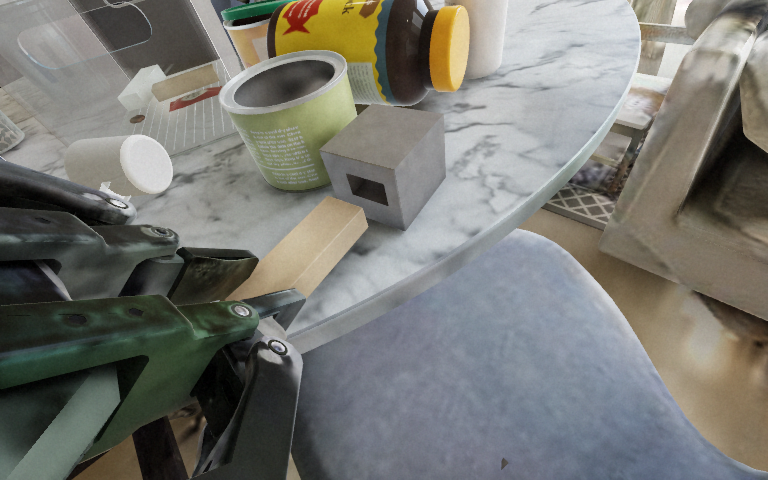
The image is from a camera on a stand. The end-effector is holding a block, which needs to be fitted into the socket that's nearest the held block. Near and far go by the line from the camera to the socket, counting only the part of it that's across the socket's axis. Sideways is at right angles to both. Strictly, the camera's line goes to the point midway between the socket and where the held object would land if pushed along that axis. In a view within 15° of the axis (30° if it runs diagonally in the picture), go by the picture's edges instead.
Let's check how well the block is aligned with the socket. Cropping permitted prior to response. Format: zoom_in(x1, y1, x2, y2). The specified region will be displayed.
zoom_in(210, 100, 430, 320)
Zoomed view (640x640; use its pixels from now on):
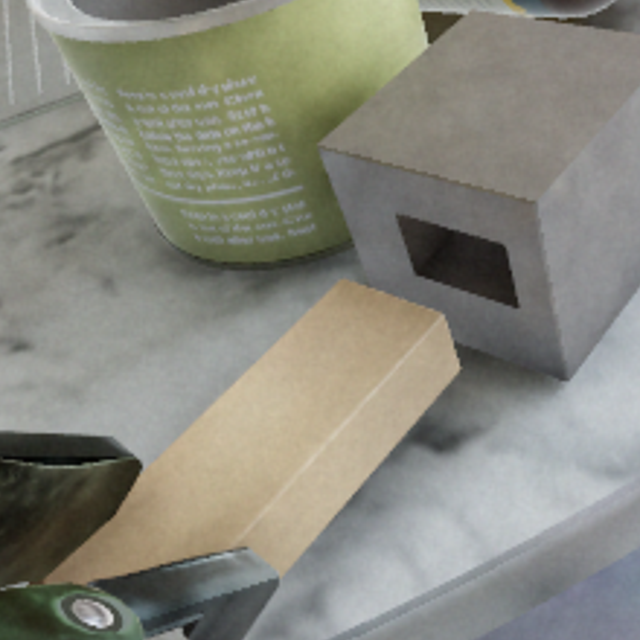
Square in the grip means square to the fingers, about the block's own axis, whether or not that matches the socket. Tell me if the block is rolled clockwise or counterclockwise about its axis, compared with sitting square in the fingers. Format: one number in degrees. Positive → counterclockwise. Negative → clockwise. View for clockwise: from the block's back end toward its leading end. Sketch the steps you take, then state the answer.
Across its leading end, its midline runs from [353, 304] to [454, 341]
Square in the fingers, that would run from [349, 288] to [456, 357]
So it's rolled about 20° counterclockwise
Final answer: 20
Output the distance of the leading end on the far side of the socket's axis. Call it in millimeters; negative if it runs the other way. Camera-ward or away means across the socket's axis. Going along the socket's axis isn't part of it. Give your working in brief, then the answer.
Leading end at [402, 322], socket at [457, 260]
Gap along the axis ≈ 16.9 mm
Pushed straight in, it lands at [454, 265]
Its miss has a component of 5.1 px to the far side
Scale that way ≈ 2.83 px/mm
Offset = 5.1 / 2.83 = 1.8 mm
Final answer: 1.8
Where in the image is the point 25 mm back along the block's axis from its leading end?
[313, 415]
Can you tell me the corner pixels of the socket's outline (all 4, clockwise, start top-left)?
[394, 212], [505, 244], [520, 309], [414, 274]
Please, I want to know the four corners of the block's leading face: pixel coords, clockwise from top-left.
[341, 275], [445, 312], [462, 369], [363, 331]
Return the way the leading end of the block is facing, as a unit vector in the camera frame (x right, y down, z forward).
[0.55, -0.68, 0.48]
